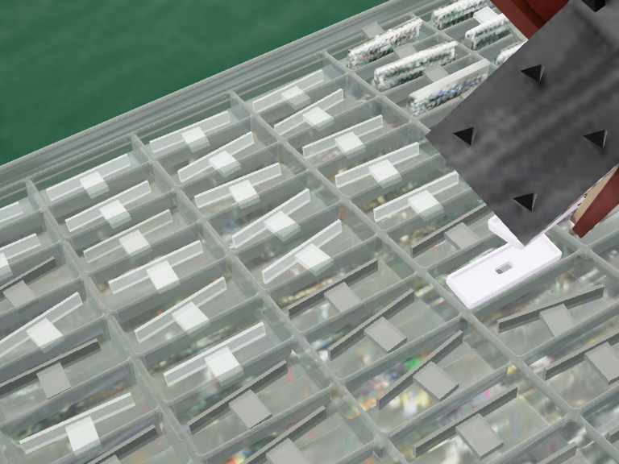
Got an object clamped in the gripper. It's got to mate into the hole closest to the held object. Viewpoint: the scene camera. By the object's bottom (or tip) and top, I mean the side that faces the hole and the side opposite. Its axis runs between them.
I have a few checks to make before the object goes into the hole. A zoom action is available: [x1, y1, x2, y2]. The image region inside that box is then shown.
[269, 114, 619, 464]
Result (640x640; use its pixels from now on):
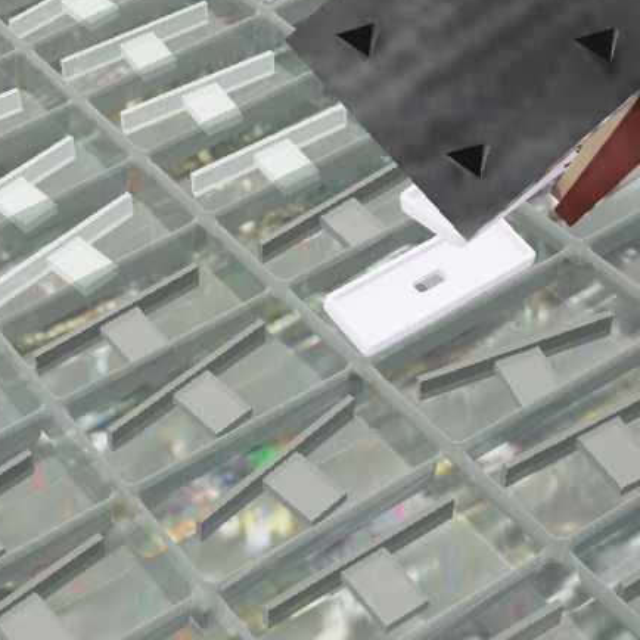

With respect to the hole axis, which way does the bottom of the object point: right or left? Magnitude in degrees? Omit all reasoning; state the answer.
1° right

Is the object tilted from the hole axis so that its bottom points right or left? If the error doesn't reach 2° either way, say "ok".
ok

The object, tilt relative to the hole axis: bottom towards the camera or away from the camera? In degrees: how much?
6° away

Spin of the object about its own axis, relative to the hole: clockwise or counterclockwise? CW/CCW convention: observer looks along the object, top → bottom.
counterclockwise
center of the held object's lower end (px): [519, 162]
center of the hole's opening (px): [518, 342]
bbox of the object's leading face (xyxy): [398, 78, 638, 253]
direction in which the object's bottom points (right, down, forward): [0.19, 0.68, 0.71]
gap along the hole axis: 36.5 mm
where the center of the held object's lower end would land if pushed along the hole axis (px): [521, 344]
